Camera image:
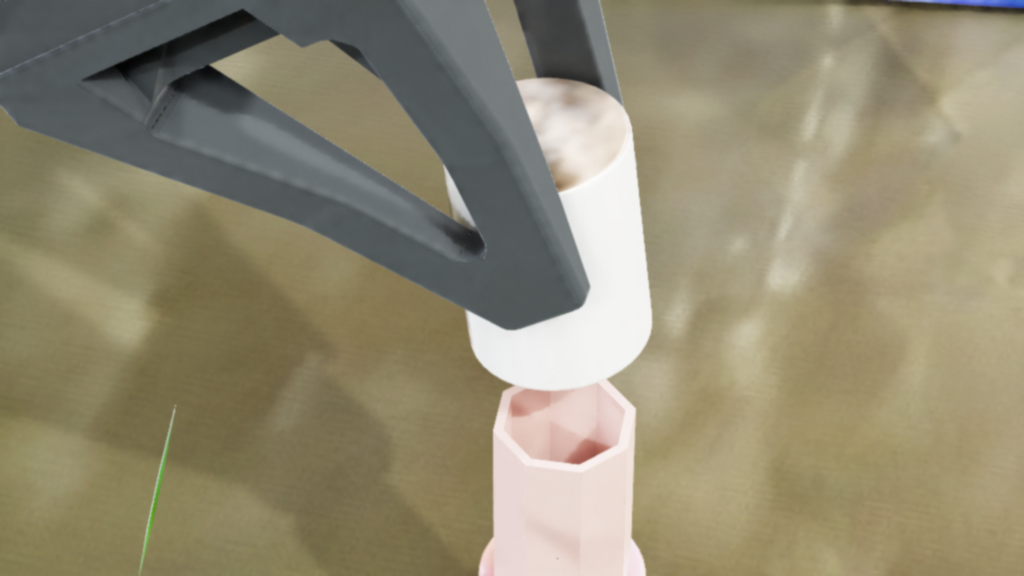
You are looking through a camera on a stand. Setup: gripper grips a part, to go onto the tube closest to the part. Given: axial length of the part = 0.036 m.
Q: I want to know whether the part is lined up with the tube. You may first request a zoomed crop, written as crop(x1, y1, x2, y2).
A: crop(370, 90, 740, 460)
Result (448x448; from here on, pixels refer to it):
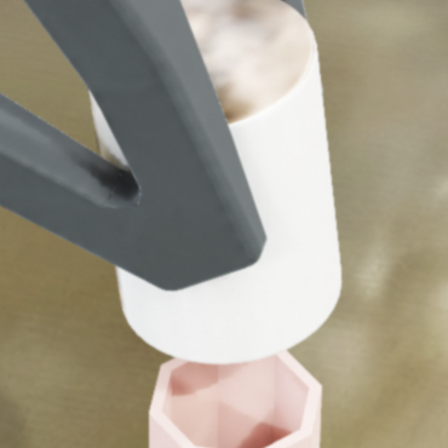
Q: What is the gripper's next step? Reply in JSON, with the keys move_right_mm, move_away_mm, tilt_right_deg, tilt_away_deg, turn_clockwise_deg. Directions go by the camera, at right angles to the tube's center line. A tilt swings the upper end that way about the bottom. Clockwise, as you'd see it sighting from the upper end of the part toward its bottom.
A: {"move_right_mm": 0.7, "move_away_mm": -5.7, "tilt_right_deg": 6, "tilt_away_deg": -3, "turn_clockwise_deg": 0}
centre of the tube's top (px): (236, 399)
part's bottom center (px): (231, 291)
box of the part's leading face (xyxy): [121, 218, 341, 366]
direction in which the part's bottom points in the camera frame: [0.11, 0.75, 0.66]
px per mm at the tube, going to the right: 8.5
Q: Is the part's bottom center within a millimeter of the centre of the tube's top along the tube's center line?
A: no
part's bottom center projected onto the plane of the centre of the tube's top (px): (230, 365)
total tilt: 6.8°
